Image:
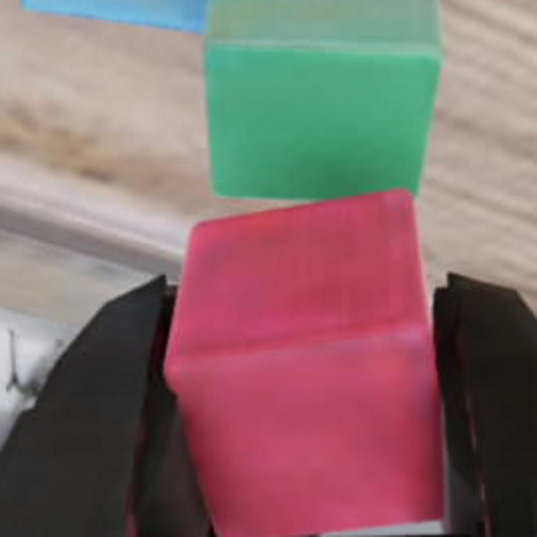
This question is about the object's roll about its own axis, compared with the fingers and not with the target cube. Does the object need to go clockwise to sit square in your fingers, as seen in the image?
Yes
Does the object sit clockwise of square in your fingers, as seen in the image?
No
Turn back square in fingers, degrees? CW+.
+6°
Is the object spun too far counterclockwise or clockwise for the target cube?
Counterclockwise
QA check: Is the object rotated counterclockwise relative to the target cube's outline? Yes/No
Yes
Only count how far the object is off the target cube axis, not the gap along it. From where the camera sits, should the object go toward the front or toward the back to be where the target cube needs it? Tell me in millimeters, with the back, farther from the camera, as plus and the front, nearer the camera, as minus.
-18.1 mm
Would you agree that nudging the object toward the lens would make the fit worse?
No
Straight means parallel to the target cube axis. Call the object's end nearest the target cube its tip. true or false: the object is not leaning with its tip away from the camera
false
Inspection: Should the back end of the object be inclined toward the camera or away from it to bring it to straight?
The back end should be inclined 19° away from the camera.
